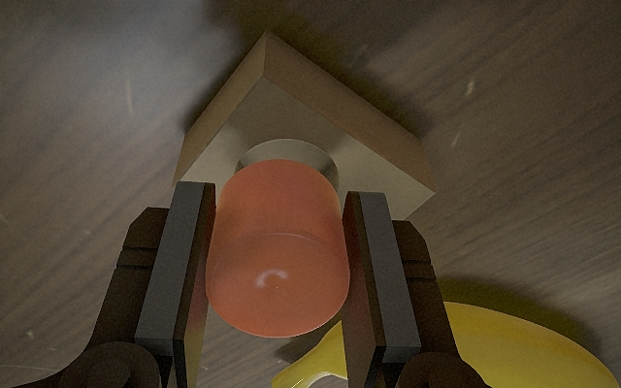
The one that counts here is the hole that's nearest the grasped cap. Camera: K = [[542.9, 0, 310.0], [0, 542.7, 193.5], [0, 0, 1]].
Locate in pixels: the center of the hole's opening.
(286, 182)
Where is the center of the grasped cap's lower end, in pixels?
(278, 213)
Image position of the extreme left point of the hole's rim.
(232, 181)
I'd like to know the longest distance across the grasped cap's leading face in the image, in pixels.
124 px
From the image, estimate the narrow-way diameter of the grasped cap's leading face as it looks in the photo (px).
104 px
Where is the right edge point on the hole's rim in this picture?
(339, 183)
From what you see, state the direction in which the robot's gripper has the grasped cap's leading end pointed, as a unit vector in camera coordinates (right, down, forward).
[-0.04, -0.50, 0.86]
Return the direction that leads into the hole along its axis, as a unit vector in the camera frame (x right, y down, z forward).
[-0.03, -0.64, 0.77]
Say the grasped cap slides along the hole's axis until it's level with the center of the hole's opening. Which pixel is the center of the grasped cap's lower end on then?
(280, 152)
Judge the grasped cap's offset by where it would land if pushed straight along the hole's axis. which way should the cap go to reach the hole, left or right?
right
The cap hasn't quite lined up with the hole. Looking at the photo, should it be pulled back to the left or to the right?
It should be pulled back to the right.
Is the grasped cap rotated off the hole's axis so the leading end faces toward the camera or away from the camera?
Away
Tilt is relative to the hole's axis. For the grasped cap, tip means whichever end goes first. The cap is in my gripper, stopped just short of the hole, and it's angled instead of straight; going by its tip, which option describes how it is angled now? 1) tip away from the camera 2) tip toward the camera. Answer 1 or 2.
1
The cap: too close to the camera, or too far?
Too close
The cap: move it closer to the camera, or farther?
Farther
